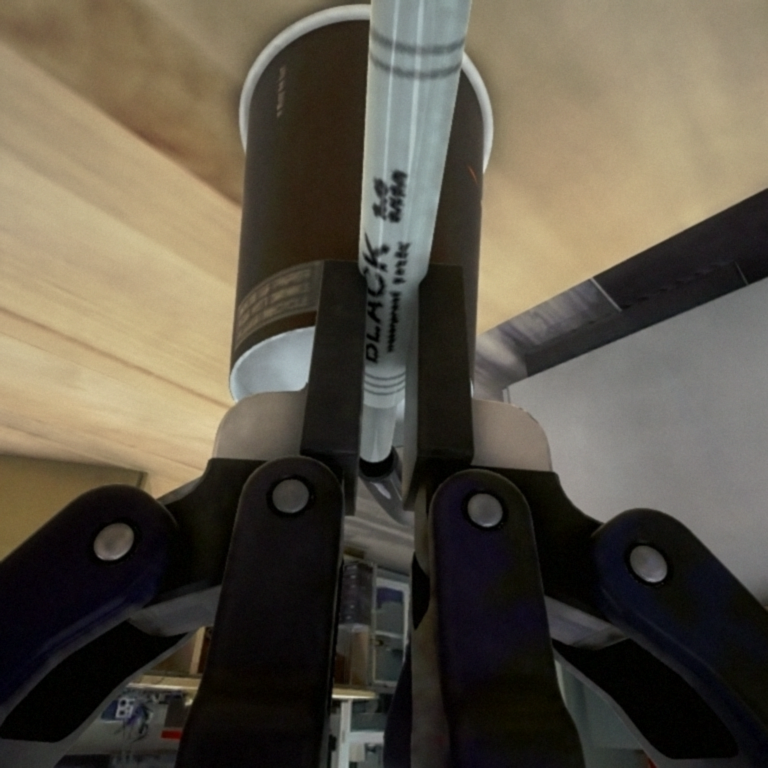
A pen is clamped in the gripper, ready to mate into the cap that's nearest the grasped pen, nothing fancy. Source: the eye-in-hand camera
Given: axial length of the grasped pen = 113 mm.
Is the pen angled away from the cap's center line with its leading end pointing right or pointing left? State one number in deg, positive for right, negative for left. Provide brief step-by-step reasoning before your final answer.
Leading end at (373,446)
50 mm back along its center line: (388,309)
If it were straight, that would be at (299,325)
The difference has a component of 85.1 px right
At about 5.33 px/mm, that's 85.1 / 5.33 = 16.0 mm
Its tail end leans asin(16.0 / 50) = 19° that way, so its leading end points left
Answer: -19

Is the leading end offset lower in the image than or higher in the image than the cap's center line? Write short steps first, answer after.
Leading end at (373,446), cap at (375,459)
Gap along the axis ≈ 11.2 mm
Pushed straight in, it lands at (384,464)
Its miss has a component of 5.7 px down in the image
Scale that way ≈ 3.33 px/mm
Offset = 5.7 / 3.33 = 1.7 mm
Answer: lower

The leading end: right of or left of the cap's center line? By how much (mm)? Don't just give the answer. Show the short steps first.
Leading end at (373,446), cap at (375,459)
Gap along the axis ≈ 11.2 mm
Pushed straight in, it lands at (384,464)
Its miss has a component of 9.2 px right
Scale that way ≈ 3.54 px/mm
Offset = 9.2 / 3.54 = 2.6 mm
Answer: 2.6 mm right

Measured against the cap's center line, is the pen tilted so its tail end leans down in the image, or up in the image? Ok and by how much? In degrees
3° up
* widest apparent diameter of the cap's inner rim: 38 px
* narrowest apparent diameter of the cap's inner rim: 33 px
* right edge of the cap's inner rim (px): (393,457)
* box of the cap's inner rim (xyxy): [357, 443, 393, 477]
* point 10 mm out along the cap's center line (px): (365,443)
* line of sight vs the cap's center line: 30°
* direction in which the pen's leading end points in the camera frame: [-0.07, 0.59, 0.80]
